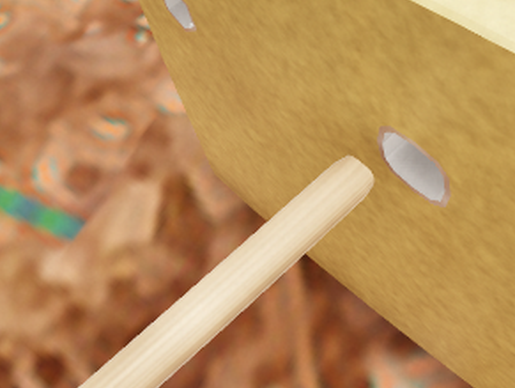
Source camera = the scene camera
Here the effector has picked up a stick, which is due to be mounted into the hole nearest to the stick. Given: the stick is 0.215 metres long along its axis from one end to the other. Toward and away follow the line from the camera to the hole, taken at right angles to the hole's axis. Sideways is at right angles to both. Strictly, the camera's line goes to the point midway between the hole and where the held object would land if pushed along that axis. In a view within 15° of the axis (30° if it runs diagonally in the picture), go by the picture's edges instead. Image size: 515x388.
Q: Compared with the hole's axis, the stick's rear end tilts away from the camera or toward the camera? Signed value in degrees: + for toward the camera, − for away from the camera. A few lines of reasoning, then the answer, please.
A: If it were straight, the stick would be seen about 69° from end-on
It's seen about 68° from end-on
Its rear end leans 69 - 68 = 1° toward the camera, so its leading end points away from the camera
Answer: 1

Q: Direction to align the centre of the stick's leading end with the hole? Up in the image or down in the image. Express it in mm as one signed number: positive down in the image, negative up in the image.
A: 3.9

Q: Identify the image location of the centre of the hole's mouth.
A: [413, 167]

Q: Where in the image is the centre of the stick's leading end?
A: [360, 170]

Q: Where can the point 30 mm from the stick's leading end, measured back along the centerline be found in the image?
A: [167, 344]

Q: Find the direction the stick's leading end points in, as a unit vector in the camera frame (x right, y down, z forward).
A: [0.67, -0.59, 0.45]

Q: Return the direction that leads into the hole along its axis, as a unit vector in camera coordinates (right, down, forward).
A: [0.68, -0.58, 0.44]

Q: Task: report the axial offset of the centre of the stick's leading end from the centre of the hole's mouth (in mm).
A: 3.8 mm

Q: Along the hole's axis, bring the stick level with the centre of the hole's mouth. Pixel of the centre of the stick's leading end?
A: [382, 150]

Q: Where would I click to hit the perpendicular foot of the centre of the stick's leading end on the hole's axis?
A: [390, 188]

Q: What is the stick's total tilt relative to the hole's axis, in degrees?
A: 1°
